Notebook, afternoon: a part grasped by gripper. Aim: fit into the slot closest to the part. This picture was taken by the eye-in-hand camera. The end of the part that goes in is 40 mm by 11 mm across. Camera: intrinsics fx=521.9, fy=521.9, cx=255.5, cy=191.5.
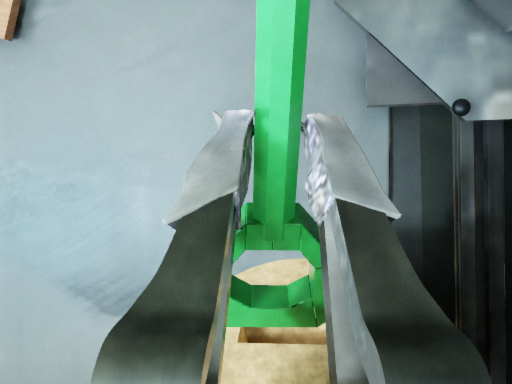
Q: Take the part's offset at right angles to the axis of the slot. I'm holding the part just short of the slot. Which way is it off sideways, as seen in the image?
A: Left.
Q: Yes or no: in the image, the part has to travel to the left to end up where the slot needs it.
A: No
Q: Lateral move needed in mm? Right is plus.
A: 8 mm
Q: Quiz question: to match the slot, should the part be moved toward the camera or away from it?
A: Away from it
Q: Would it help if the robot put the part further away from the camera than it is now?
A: Yes
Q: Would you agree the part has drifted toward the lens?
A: Yes
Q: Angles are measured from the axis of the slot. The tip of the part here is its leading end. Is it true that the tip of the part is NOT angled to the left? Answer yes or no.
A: no
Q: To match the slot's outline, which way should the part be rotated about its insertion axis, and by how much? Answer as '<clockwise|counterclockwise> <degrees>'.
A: clockwise 9
